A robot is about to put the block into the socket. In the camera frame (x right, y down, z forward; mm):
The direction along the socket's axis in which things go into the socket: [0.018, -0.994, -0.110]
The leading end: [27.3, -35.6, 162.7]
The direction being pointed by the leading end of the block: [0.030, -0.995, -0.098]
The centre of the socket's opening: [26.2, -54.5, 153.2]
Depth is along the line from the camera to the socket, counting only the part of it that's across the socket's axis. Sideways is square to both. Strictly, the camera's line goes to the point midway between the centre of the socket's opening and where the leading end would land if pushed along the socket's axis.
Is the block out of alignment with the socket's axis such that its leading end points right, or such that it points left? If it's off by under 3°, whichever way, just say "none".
none
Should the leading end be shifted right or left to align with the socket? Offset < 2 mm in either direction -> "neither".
neither
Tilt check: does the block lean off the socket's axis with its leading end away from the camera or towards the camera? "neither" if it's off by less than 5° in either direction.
neither
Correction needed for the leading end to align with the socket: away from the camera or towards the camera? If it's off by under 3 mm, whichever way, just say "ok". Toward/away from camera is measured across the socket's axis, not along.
towards
